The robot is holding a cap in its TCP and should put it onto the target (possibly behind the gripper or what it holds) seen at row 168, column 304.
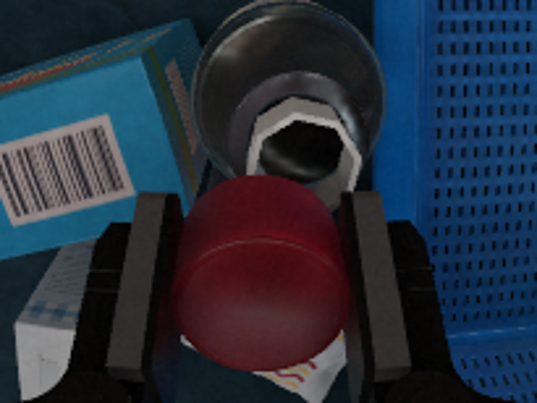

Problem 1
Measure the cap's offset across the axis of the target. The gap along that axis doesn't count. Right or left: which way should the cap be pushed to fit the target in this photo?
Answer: It should be pushed to the right.
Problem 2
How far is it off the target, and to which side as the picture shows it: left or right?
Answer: 10.4 mm to the left
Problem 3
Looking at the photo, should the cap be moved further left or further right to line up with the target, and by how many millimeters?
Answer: Further right, 10.4 mm
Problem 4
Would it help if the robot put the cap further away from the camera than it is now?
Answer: No
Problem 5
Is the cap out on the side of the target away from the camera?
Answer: Yes
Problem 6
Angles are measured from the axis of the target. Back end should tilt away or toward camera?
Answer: toward
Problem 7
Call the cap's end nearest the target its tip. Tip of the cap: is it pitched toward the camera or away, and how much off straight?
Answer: Toward, 9°
